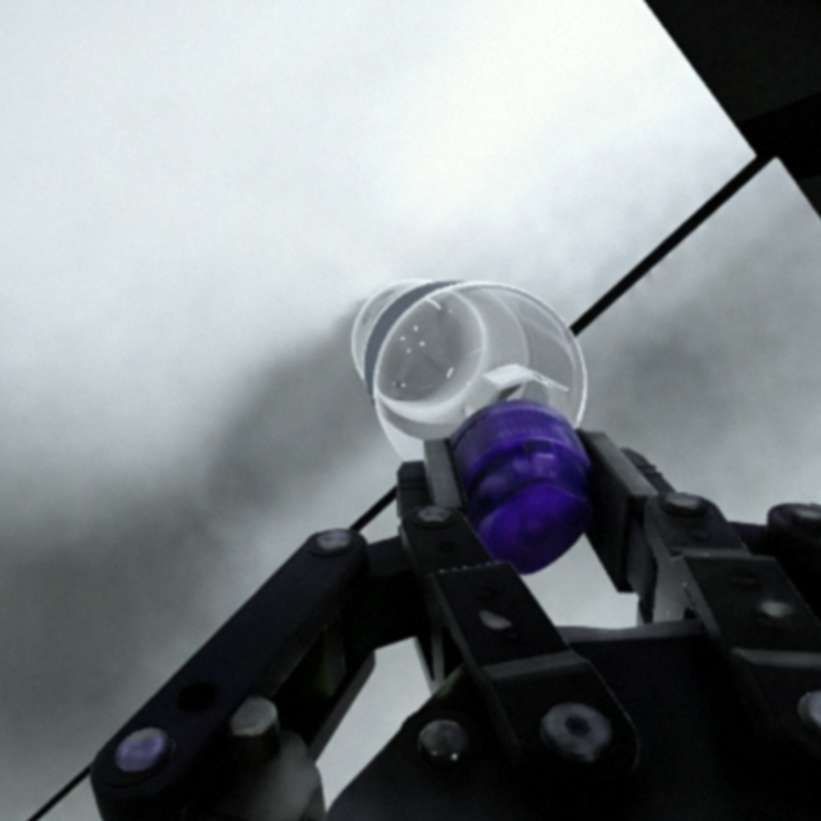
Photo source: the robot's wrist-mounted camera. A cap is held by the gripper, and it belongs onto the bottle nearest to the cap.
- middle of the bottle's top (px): (529,423)
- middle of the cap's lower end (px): (511,456)
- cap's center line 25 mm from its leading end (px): (533,520)
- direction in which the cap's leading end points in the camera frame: [0.01, -0.49, 0.87]
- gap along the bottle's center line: 15.0 mm
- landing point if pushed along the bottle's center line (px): (495,442)
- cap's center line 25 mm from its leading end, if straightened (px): (545,488)
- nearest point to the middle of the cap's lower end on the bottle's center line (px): (548,436)

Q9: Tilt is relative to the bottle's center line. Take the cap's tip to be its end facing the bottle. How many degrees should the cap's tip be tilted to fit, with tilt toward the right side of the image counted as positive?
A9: -4°

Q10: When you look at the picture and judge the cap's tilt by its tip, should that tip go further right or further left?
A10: The tip should go further left.

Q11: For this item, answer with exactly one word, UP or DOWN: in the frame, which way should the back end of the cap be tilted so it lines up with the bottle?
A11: UP

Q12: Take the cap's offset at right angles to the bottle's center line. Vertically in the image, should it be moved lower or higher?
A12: Higher
